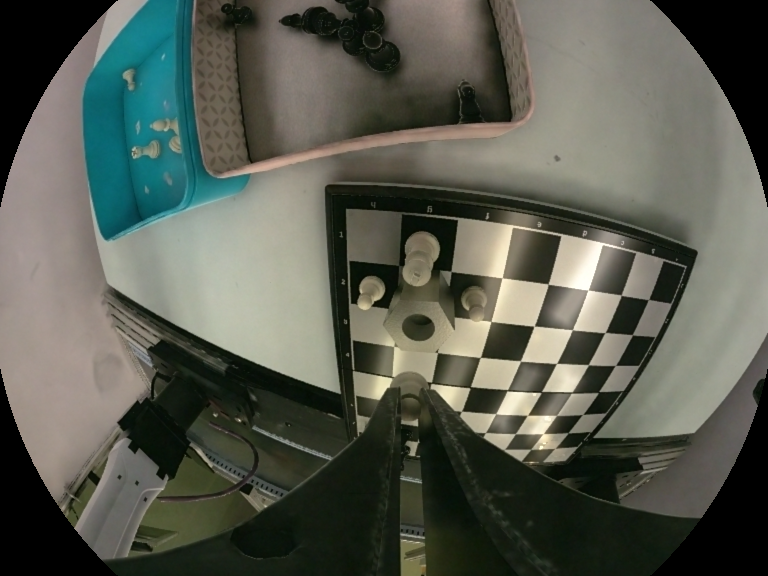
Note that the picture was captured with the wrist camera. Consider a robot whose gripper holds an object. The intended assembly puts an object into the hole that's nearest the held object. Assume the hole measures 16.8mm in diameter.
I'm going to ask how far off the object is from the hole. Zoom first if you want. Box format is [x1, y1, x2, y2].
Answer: [340, 280, 520, 460]
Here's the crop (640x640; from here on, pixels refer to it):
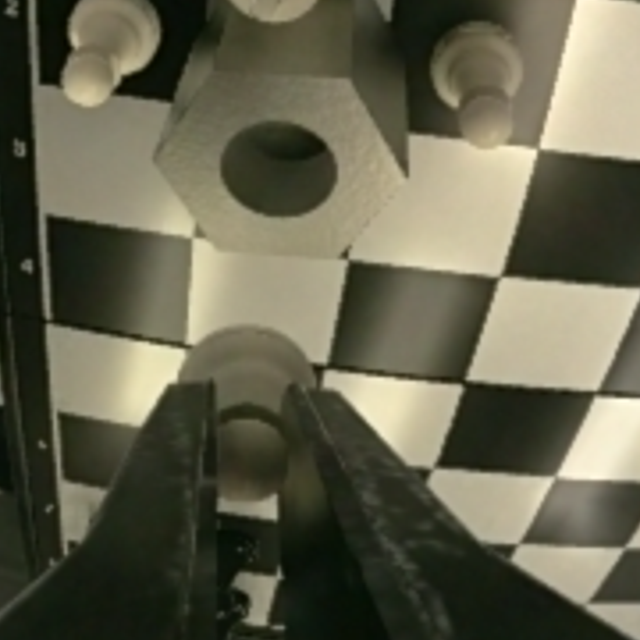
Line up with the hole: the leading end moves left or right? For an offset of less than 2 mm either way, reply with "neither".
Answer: neither
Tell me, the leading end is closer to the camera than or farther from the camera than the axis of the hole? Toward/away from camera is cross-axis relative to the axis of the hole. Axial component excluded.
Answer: Farther
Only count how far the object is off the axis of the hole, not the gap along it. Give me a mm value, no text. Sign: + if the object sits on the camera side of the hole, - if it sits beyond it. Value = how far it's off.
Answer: -4.8
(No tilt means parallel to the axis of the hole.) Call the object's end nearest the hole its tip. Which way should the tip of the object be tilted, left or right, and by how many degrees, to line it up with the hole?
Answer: Right, 3.6 degrees
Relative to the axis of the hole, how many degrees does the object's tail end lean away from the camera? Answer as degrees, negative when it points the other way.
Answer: -27.8
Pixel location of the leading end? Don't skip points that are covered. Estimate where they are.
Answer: (245, 387)
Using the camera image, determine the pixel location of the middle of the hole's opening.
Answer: (278, 171)
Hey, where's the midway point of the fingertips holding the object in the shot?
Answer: (249, 378)
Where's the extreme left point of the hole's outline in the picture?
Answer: (219, 161)
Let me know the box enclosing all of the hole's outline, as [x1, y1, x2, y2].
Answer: [219, 120, 338, 218]
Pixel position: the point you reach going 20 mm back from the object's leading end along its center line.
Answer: (245, 460)
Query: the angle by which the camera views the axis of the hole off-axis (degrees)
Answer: 35.7°
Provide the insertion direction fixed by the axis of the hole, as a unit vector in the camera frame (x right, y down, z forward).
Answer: [0.20, -0.45, 0.87]
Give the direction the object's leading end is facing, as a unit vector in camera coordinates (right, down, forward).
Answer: [0.09, 0.00, 1.00]
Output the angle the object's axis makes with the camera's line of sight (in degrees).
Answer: 21.2°
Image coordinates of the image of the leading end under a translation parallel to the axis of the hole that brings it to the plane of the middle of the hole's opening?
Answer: (279, 198)
